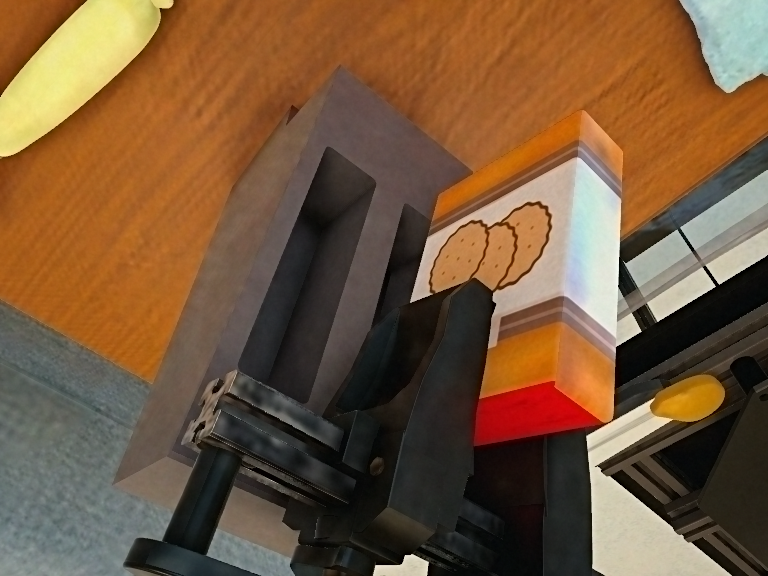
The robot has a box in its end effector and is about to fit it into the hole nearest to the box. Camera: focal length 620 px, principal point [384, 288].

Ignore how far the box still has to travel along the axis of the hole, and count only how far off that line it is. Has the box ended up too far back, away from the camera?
Yes

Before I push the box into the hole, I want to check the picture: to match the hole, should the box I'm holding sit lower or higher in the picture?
higher

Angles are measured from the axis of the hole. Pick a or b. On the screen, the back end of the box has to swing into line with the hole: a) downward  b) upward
b
